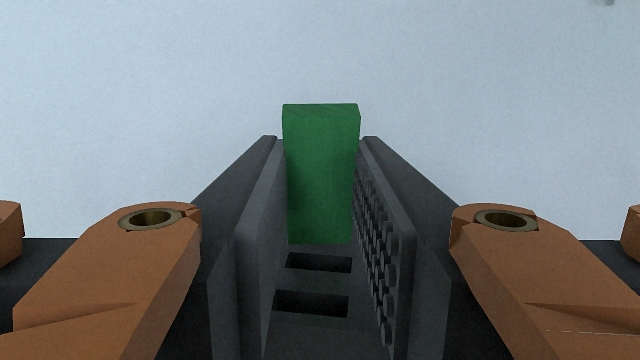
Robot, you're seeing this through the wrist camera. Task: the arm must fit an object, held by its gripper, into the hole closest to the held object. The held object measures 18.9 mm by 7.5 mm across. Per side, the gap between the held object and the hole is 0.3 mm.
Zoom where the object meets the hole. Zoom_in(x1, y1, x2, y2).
zoom_in(190, 0, 510, 320)
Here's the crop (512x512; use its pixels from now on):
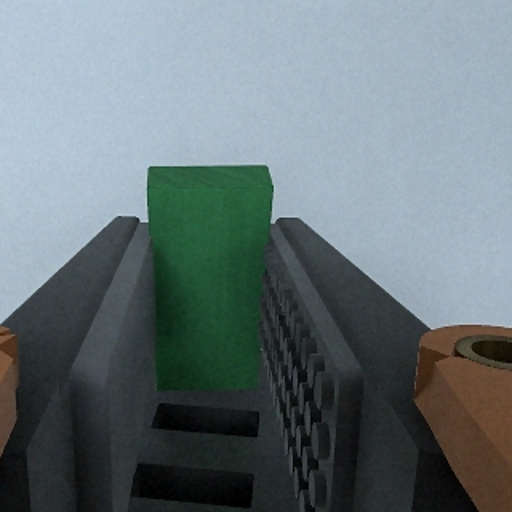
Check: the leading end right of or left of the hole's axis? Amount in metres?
0.000 m
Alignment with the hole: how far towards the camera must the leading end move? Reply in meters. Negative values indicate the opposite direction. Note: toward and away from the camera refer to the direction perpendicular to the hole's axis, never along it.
0.006
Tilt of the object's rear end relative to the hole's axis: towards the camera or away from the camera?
towards
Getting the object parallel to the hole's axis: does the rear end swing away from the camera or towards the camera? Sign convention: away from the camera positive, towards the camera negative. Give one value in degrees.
12
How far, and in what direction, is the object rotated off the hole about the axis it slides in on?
10 degrees counterclockwise
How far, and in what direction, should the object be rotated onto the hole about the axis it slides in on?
10 degrees clockwise
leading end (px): [205, 377]
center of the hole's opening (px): [206, 419]
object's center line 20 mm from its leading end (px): [207, 293]
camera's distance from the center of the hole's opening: 12.2 cm
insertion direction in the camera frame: [-0.01, 0.91, 0.41]
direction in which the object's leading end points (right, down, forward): [-0.01, 0.81, 0.59]
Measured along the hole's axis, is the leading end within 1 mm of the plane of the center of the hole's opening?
no
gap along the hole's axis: 0.005 m
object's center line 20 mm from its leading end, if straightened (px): [207, 281]
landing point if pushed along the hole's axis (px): [205, 401]
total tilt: 12 deg
